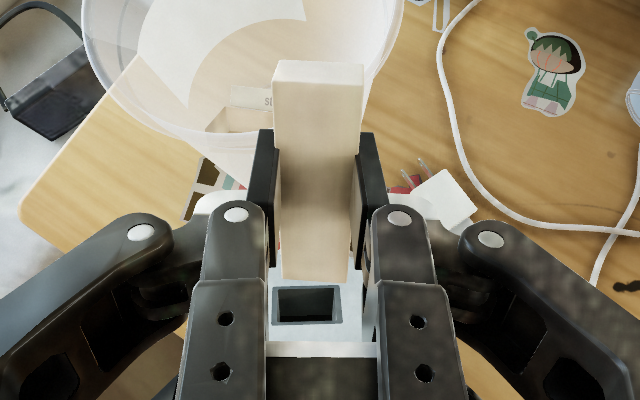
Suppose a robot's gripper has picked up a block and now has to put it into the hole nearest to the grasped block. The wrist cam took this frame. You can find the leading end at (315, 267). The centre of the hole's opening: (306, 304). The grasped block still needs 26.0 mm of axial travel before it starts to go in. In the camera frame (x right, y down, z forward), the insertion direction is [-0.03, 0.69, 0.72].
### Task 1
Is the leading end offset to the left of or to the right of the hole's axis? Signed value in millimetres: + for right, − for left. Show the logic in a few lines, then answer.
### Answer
Leading end at (315, 267), hole at (306, 304)
Gap along the axis ≈ 26.0 mm
Pushed straight in, it lands at (314, 303)
Its miss has a component of 7.8 px right
Scale that way ≈ 2.43 px/mm
Offset = 7.8 / 2.43 = 3.2 mm
=> 3.2

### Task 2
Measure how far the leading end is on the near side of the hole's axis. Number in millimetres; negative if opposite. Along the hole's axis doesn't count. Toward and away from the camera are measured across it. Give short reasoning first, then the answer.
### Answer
Leading end at (315, 267), hole at (306, 304)
Gap along the axis ≈ 26.0 mm
Pushed straight in, it lands at (314, 303)
Its miss has a component of 1.2 px to the far side
Scale that way ≈ 2.16 px/mm
Offset = 1.2 / 2.16 = 0.6 mm
=> -0.6

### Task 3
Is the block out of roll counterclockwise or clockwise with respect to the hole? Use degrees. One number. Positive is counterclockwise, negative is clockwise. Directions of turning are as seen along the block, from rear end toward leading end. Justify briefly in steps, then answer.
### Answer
Across its leading end, its midline runs from (284, 264) to (347, 269)
Matched to the hole, that would run from (284, 267) to (347, 266)
So it's rolled about 7° clockwise
=> -7

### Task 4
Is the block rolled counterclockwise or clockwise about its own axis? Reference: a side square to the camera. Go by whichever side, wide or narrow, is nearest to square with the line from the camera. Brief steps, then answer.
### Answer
Across its leading end, its midline runs from (284, 264) to (347, 269)
Square to the camera, that would run from (284, 266) to (347, 267)
So it's rolled about 4° clockwise
=> clockwise

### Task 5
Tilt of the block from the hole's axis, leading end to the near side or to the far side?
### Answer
near side

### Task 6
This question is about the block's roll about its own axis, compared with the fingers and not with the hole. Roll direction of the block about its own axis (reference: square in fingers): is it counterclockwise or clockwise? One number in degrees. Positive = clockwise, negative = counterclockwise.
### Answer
5

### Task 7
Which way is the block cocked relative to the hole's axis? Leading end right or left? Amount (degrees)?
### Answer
0°
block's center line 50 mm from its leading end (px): (317, 152)
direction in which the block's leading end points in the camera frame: [-0.02, 0.77, 0.63]
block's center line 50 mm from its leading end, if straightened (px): (319, 165)
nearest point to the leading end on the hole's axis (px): (306, 268)
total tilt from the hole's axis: 7°
